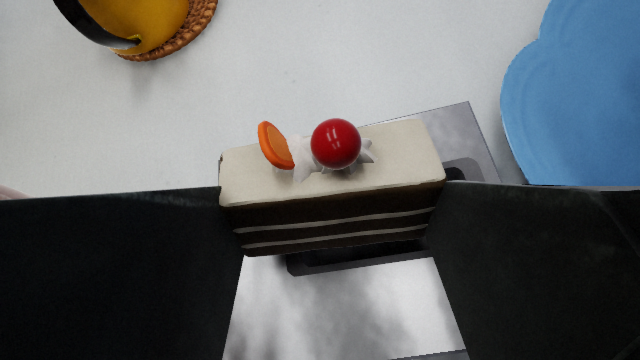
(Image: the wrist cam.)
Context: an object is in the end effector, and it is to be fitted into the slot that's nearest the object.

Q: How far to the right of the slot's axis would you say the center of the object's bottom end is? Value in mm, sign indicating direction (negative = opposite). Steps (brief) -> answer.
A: Leading end at [330, 219], slot at [383, 218]
Gap along the axis ≈ 9.2 mm
Pushed straight in, it lands at [334, 226]
Its miss has a component of 48.3 px to the left
Scale that way ≈ 2.51 px/mm
Offset = 48.3 / 2.51 = 19.2 mm
So: -19.2
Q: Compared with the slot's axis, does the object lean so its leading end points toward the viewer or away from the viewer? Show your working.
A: If it were straight, the object would be seen about 21° from end-on
It's seen about 30° from end-on
Its top leans 30 - 21 = 9° away from the viewer, so its leading end points toward the viewer
So: Toward
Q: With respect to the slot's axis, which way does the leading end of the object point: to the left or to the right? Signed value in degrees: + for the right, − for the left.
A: -12
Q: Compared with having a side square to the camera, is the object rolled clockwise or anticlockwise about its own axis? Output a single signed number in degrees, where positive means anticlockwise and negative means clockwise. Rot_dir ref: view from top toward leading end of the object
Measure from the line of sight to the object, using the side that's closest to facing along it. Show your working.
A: Across its leading end, its midline runs from [245, 230] to [414, 208]
Square to the camera, that would run from [245, 223] to [416, 215]
So it's rolled about 5° anticlockwise
So: 5
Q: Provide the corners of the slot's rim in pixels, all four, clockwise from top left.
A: [295, 200], [460, 165], [487, 239], [303, 272]
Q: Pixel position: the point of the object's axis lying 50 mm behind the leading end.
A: [325, 123]
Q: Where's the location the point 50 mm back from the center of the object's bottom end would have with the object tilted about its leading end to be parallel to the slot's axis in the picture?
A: [292, 157]
